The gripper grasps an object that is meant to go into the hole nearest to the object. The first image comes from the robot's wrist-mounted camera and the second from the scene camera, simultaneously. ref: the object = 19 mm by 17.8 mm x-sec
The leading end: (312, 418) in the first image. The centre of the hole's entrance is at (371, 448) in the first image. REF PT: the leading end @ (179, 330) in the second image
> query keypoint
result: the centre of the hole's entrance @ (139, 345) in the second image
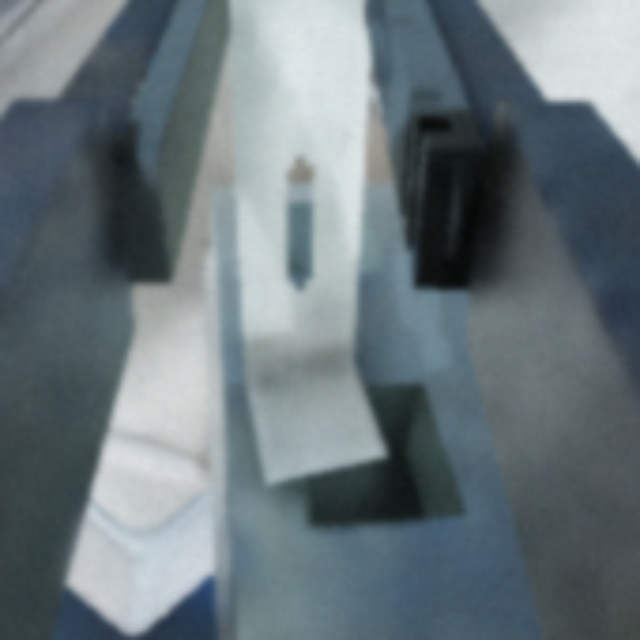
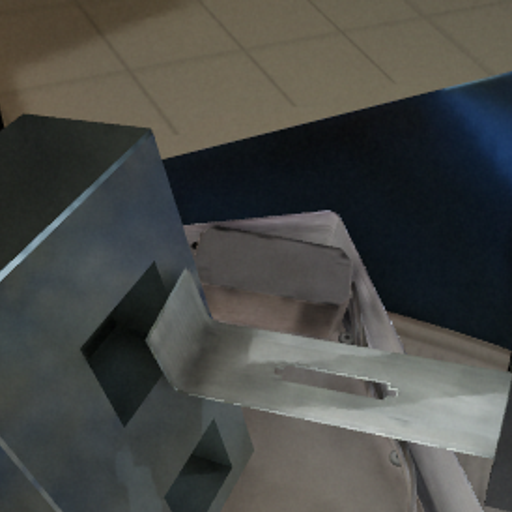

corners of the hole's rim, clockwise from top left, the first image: (287, 389), (423, 383), (467, 516), (307, 528)
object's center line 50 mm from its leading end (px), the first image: (317, 163)
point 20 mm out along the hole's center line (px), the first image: (389, 362)
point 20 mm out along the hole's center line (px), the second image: (227, 368)
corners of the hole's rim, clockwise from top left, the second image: (154, 260), (185, 342), (124, 427), (79, 348)
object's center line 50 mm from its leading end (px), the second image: (419, 373)
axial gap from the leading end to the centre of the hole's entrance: 2.6 mm
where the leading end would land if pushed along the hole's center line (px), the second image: (169, 328)
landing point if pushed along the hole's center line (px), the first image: (311, 428)
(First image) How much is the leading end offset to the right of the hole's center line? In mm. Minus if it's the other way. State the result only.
-10.0
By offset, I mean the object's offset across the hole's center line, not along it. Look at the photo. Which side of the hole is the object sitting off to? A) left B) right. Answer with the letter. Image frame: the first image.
A
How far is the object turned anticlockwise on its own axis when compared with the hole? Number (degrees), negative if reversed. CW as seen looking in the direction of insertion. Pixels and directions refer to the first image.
6
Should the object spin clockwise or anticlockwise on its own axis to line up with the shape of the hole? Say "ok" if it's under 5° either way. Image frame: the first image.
clockwise
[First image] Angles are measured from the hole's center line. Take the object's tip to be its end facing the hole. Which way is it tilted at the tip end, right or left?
right
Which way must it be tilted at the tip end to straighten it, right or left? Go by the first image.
left
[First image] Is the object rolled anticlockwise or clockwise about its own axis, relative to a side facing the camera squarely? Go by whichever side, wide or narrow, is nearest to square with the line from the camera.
anticlockwise
